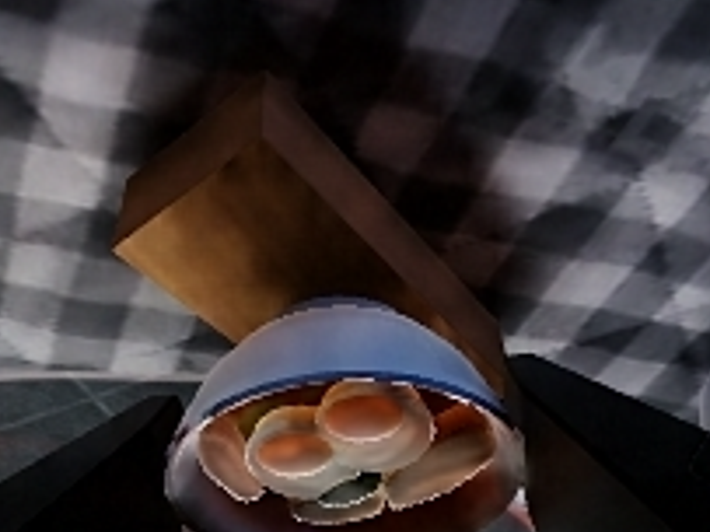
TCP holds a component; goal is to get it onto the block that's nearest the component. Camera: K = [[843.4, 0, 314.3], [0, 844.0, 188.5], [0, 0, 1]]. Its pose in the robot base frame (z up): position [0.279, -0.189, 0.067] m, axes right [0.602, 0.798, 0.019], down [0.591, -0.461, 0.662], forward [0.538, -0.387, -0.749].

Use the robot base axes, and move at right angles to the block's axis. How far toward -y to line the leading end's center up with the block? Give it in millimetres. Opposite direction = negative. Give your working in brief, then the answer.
Move to the right ≈ -0.1 mm, along [0.56, 0.83, 0.00]
Move further from the camera ≈ 2.9 mm, along [0.83, -0.56, 0.00]
y: -0.1 × 0.83 + 2.9 × -0.56 = -1.7 mm
So: 1.7
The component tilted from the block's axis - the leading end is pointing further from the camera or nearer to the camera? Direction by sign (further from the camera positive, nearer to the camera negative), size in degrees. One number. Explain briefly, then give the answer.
Leading end at (335,349)
20 mm back along its center line: (344,485)
If it were straight, that would be at (342,485)
The difference has a component of 0.4 px nearer to the camera
At about 4.37 px/mm, that's 0.4 / 4.37 = 0.1 mm
Its back end leans asin(0.1 / 20) = 0° that way
So: 0
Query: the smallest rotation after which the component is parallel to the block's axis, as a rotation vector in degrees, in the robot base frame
[1, 0, 0]
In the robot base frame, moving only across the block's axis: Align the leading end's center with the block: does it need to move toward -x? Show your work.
Move to the right ≈ -0.1 mm, along [0.56, 0.83, 0.00]
Move further from the camera ≈ 2.9 mm, along [0.83, -0.56, 0.00]
x: -0.1 × 0.56 + 2.9 × 0.83 = 2.4 mm
So: no
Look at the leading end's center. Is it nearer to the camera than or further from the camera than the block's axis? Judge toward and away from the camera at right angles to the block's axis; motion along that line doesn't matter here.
nearer
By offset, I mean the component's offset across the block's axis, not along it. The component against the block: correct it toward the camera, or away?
away
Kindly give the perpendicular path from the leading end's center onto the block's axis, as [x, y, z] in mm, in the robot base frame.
[2.4, -1.7, 0.0]
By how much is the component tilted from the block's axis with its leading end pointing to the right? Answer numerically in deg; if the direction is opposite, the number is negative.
-1
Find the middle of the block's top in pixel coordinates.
(334,328)
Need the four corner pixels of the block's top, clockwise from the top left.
(95,242), (263,137), (528,398), (382,457)
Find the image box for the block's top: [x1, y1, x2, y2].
[95, 137, 528, 457]
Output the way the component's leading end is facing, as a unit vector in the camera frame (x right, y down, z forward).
[-0.03, -0.66, 0.75]
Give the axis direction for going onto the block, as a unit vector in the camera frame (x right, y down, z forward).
[-0.02, -0.66, 0.75]
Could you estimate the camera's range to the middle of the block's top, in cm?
12.3 cm
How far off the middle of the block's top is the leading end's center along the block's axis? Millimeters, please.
6.0 mm
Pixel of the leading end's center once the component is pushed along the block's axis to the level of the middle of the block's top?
(334,315)
